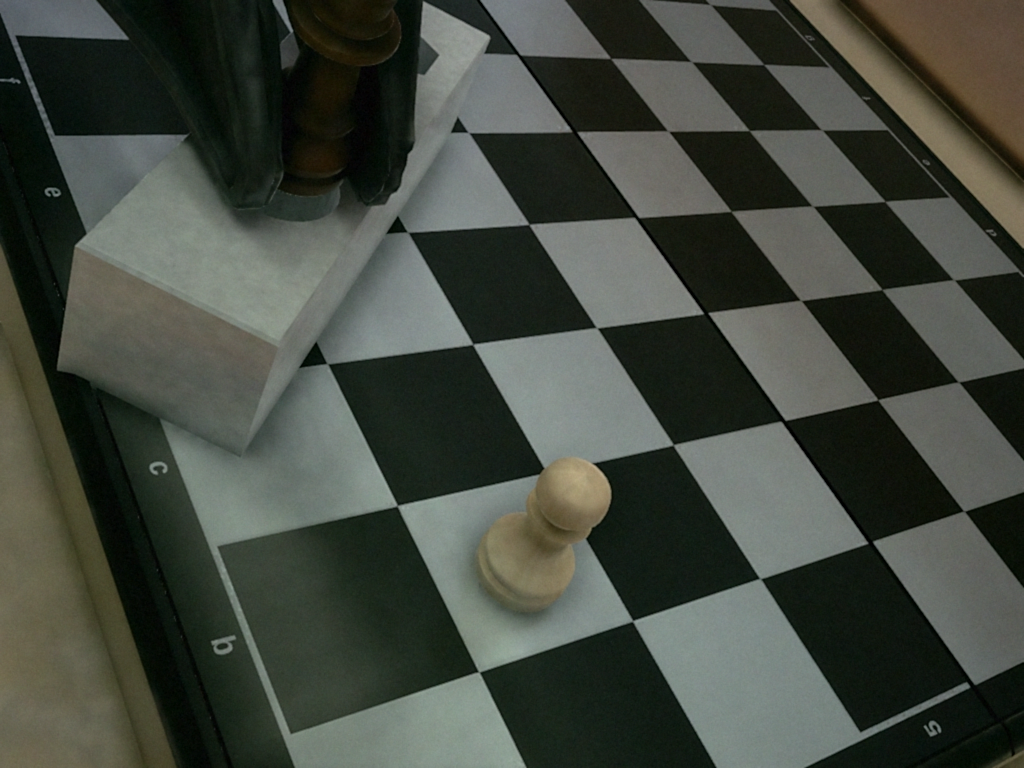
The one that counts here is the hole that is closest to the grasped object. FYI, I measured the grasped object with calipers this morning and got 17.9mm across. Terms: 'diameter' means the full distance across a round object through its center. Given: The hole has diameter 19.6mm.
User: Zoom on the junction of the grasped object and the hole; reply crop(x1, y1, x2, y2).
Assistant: crop(60, 0, 440, 380)
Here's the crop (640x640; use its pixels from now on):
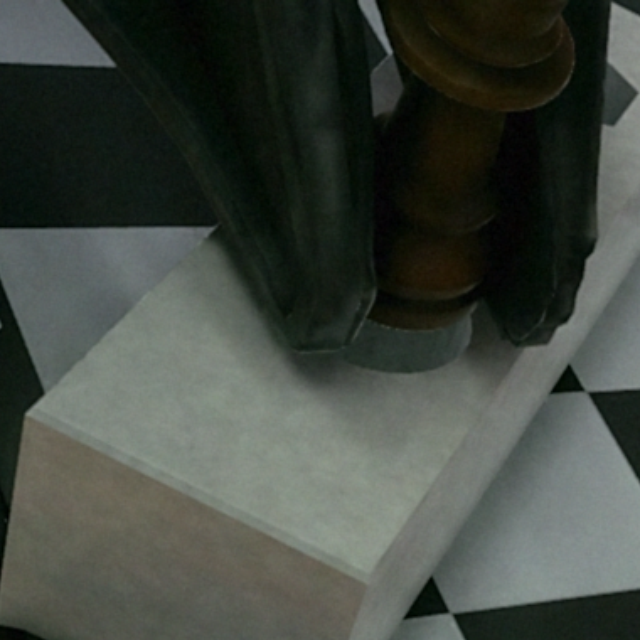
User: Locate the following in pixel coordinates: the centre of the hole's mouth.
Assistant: (374, 305)
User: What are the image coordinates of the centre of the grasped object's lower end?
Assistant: (396, 266)
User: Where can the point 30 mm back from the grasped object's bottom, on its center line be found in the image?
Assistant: (480, 34)
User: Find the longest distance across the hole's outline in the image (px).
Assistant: 204 px
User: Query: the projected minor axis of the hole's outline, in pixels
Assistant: 122 px
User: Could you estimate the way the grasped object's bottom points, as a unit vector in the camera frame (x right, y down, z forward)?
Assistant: [-0.39, 0.51, 0.77]
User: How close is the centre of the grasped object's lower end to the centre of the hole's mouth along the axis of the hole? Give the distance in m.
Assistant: 0.005 m
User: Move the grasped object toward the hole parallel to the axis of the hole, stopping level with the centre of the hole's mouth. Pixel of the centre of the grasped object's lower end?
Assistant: (383, 308)
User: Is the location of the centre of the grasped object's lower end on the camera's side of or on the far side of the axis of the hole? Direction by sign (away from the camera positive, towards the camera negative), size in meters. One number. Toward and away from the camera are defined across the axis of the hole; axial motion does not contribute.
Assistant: 0.000
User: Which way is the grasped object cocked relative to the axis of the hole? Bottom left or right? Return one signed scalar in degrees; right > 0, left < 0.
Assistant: -2
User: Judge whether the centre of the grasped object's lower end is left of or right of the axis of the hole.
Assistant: Right
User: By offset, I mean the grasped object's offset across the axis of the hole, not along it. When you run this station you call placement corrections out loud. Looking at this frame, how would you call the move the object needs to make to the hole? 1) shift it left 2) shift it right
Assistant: 1
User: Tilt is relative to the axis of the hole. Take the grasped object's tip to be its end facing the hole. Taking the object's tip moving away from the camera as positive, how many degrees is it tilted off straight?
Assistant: 9°
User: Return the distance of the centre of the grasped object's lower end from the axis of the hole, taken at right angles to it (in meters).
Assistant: 0.001 m
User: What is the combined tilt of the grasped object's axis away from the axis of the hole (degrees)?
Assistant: 9°
